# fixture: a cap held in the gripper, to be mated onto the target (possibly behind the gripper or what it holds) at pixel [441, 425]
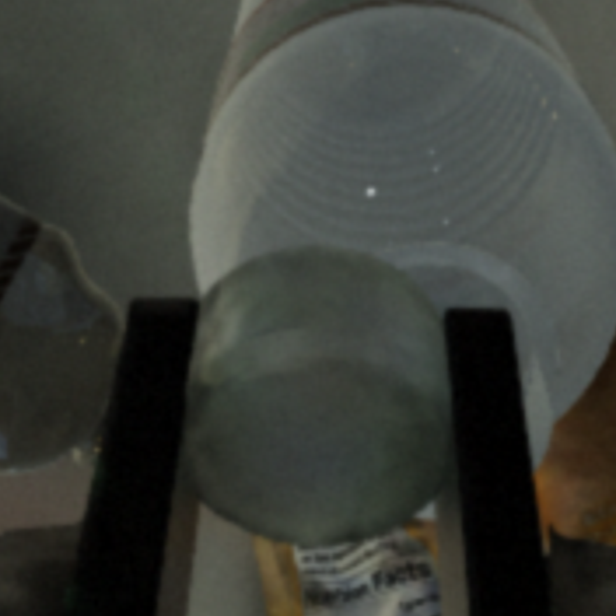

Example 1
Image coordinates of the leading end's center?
(316, 354)
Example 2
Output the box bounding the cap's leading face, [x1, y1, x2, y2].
[184, 245, 447, 454]
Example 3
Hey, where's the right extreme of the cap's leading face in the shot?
(448, 346)
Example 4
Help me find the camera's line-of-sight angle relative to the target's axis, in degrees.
33.1°
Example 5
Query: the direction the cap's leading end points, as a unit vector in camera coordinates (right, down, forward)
[-0.01, -0.46, 0.89]
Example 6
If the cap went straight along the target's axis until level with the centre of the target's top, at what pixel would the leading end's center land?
(316, 337)
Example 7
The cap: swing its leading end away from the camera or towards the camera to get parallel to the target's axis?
away
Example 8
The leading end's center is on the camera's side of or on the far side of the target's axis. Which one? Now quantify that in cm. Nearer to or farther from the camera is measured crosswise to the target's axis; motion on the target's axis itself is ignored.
camera's side, 1.17 cm
